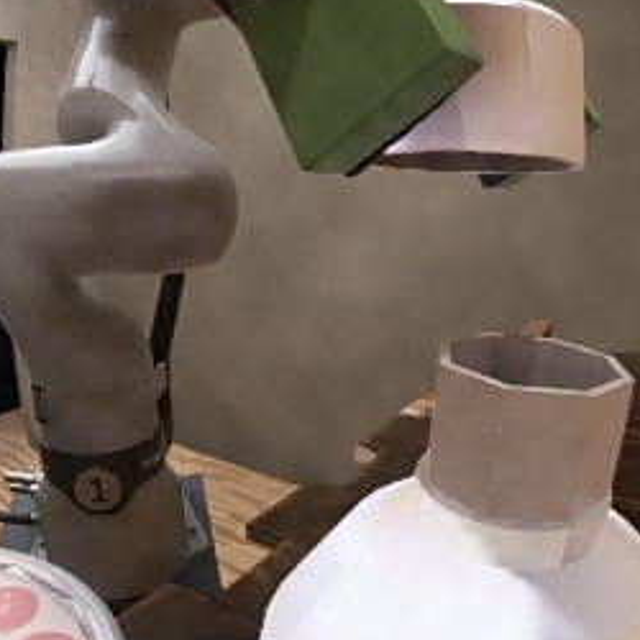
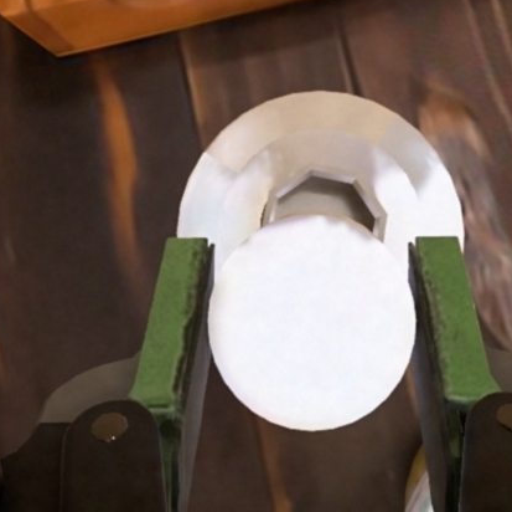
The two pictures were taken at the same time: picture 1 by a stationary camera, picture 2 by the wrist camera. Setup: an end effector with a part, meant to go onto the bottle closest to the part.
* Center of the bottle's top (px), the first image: (533, 359)
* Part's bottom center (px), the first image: (468, 164)
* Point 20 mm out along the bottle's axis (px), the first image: (550, 209)
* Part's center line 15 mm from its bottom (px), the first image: (467, 63)
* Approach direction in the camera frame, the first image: [-0.05, 0.95, 0.30]
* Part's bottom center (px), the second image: (313, 304)
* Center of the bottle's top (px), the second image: (323, 227)
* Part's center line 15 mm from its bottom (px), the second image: (311, 317)
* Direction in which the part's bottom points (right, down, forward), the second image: [0.03, 0.16, 0.99]
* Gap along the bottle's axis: 2.5 cm
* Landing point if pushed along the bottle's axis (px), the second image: (313, 296)
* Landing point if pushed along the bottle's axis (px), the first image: (454, 335)
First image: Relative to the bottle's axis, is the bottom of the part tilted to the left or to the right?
Right
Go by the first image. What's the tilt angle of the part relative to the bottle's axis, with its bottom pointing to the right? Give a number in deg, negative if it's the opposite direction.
3
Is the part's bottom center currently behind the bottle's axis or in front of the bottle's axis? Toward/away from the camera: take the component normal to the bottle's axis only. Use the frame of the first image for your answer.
Behind
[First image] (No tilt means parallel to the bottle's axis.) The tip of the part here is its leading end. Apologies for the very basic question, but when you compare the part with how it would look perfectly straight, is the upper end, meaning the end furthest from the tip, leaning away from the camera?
Yes
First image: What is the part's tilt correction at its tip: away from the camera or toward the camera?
The tip needs 3° away from the camera.
